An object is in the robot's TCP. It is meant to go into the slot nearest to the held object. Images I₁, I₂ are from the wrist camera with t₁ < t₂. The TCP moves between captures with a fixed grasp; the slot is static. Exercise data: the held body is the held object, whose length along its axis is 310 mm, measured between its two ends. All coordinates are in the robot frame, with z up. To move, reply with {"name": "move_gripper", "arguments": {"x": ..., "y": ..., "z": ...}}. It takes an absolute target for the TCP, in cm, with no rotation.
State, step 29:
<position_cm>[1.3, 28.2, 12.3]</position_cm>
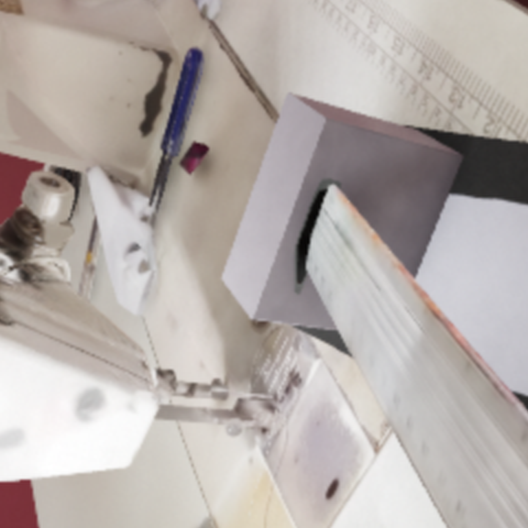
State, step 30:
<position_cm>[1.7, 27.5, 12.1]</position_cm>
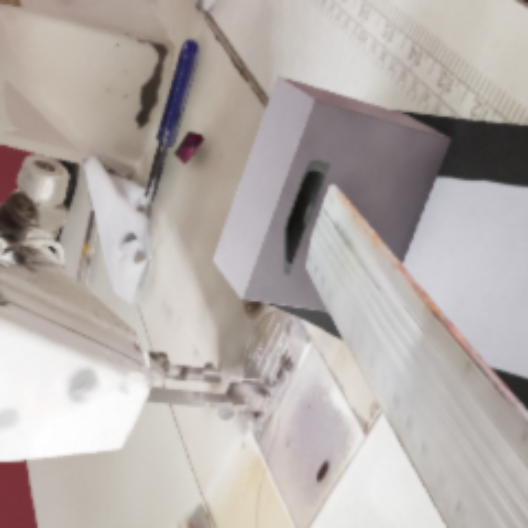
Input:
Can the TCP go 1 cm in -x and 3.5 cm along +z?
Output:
{"name": "move_gripper", "arguments": {"x": 0.7, "y": 27.5, "z": 15.6}}
